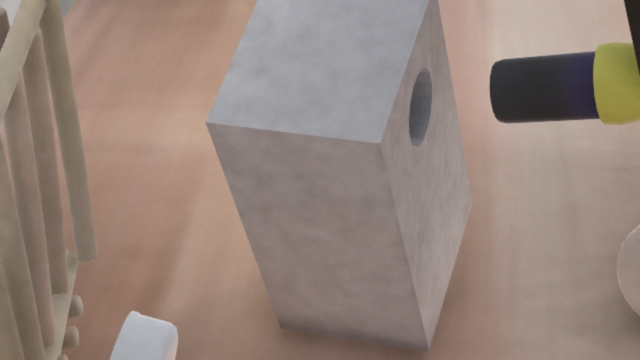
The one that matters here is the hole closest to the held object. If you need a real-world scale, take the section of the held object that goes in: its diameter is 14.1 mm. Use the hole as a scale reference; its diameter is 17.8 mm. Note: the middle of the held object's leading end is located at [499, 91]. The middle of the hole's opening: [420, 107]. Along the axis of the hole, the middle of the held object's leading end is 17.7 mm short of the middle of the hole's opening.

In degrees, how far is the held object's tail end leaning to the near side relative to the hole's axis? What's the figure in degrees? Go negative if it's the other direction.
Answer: 6
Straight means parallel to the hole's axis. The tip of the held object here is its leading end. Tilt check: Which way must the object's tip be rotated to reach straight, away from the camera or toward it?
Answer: The tip must be rotated 6° toward the camera.
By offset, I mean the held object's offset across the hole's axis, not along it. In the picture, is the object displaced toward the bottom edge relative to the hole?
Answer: No
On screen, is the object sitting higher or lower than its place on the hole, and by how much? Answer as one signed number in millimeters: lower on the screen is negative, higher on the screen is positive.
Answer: +5 mm
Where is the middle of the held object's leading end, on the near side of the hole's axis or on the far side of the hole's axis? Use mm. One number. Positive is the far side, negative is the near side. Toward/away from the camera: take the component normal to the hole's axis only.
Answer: -3
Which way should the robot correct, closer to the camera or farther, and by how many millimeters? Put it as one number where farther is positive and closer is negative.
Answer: +3 mm
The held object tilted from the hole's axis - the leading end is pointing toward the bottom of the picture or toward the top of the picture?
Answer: down
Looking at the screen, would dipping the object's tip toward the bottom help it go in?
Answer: No
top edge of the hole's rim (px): [425, 66]
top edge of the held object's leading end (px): [497, 59]
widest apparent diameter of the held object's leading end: 63 px
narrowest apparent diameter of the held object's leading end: 19 px
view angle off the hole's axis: 75°
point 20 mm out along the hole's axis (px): [509, 118]
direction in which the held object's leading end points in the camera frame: [-0.91, 0.05, 0.41]
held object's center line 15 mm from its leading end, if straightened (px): [568, 99]
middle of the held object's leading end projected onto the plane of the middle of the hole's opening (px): [420, 83]
